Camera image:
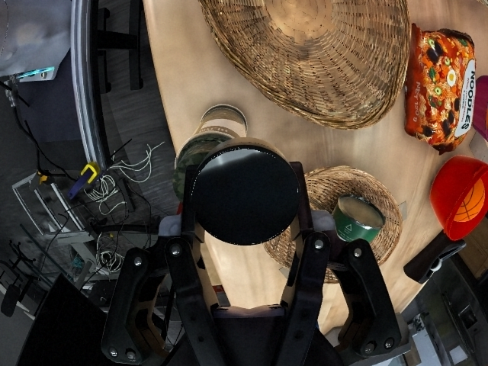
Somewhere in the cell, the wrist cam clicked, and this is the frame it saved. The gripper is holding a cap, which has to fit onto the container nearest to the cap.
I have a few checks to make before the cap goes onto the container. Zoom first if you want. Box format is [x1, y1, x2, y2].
[120, 50, 360, 290]
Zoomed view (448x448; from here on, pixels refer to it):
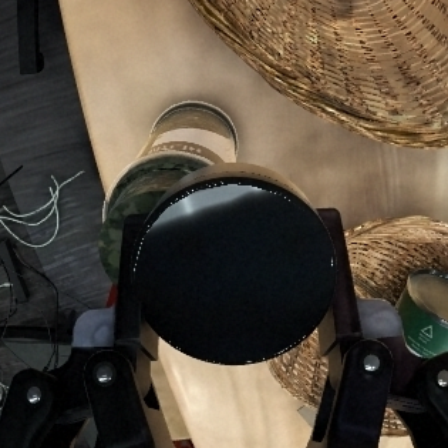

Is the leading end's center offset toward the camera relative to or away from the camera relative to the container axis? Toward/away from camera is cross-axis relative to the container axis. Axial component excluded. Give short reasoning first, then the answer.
Leading end at (234, 251), container at (165, 255)
Gap along the axis ≈ 5.5 mm
Pushed straight on, it lands at (233, 241)
Its miss has a component of 20.6 px toward the camera
Scale that way ≈ 2.95 px/mm
Offset = 20.6 / 2.95 = 7.0 mm
So: Toward

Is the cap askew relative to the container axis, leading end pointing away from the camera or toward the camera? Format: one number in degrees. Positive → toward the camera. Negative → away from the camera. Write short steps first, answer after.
If it were straight, the cap would be seen about 31° from end-on
It's seen about 22° from end-on
Its tail end leans 31 - 22 = 9° toward the camera, so its leading end points away from the camera
So: -9

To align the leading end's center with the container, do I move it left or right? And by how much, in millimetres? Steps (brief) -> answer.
Leading end at (234, 251), container at (165, 255)
Gap along the axis ≈ 5.5 mm
Pushed straight on, it lands at (233, 241)
Its miss has a component of 66.3 px right
Scale that way ≈ 3.43 px/mm
Offset = 66.3 / 3.43 = 19.3 mm
So: 19.3 mm left
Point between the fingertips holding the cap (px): (233, 217)
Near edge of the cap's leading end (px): (247, 162)
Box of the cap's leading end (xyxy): [145, 162, 322, 327]
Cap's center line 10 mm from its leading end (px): (233, 266)
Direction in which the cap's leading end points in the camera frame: [0.01, -0.36, 0.93]
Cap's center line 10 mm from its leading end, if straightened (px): (234, 272)
